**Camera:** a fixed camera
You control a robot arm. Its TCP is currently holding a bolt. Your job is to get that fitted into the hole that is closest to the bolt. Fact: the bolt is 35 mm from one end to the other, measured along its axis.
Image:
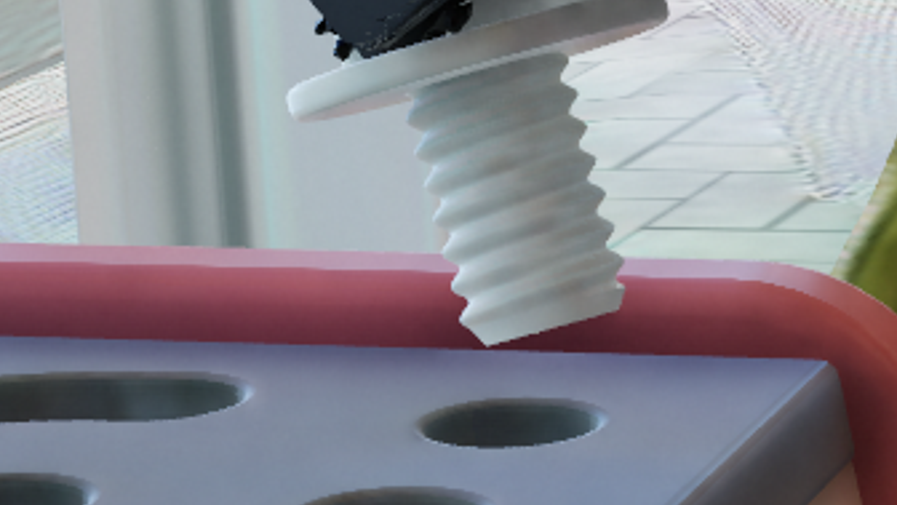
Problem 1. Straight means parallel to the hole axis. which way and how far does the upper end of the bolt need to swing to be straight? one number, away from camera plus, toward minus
-14°
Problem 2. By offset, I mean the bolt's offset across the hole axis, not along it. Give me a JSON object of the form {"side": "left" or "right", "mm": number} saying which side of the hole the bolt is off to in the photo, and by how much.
{"side": "right", "mm": 4.2}
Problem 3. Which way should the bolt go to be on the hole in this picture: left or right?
left
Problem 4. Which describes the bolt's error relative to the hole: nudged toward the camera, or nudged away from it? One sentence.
It's nudged toward the camera.
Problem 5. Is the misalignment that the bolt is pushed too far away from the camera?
No
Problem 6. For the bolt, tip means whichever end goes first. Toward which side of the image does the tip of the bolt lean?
Right
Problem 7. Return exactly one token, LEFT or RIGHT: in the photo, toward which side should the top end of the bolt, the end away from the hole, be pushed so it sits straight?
RIGHT
